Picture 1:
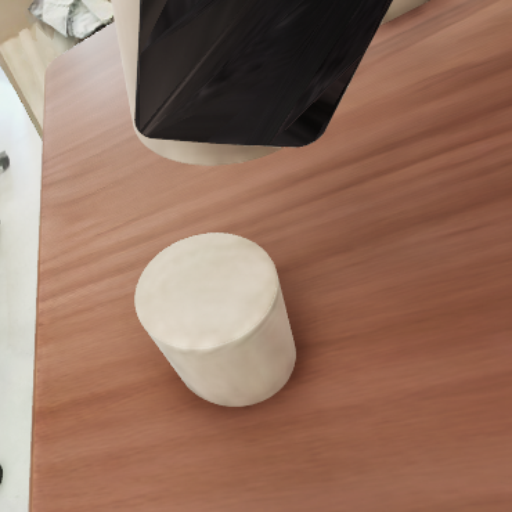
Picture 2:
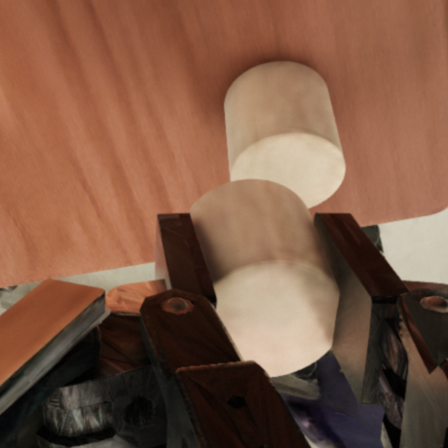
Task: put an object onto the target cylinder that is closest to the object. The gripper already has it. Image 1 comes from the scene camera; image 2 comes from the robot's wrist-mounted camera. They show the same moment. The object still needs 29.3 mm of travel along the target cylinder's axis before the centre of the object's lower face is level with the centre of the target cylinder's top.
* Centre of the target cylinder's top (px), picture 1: [199, 284]
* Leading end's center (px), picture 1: [222, 104]
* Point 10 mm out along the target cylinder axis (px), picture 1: [185, 254]
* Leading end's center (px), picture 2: [245, 233]
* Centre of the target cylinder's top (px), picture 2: [287, 175]
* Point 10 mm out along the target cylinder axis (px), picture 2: [292, 204]
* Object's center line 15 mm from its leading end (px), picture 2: [257, 275]
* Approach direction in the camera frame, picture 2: [0.07, -0.68, 0.73]
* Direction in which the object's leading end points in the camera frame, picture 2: [0.01, -0.48, 0.87]
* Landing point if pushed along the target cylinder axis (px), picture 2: [235, 144]
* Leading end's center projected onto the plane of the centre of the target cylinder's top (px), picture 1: [253, 225]

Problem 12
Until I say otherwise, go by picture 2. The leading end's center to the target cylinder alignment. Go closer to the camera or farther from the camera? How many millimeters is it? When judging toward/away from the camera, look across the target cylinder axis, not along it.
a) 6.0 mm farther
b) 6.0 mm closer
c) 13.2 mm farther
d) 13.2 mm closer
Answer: c

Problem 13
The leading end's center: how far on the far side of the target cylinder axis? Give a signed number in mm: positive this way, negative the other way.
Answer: -13.2

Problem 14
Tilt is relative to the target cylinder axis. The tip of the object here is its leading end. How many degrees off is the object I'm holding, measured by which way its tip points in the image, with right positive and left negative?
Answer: -6°

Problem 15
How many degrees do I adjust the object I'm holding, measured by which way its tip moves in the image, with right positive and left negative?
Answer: 6°

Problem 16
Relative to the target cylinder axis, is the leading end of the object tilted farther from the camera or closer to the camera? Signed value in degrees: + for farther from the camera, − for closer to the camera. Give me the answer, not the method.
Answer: 13

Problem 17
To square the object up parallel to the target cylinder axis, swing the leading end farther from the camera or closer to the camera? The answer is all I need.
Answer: Closer

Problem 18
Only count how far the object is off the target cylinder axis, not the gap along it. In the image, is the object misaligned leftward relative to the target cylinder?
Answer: Yes

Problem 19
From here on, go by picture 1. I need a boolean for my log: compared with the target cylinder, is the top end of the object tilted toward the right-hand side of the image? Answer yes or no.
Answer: yes

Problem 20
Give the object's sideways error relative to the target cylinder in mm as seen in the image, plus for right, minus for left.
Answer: +13.6 mm
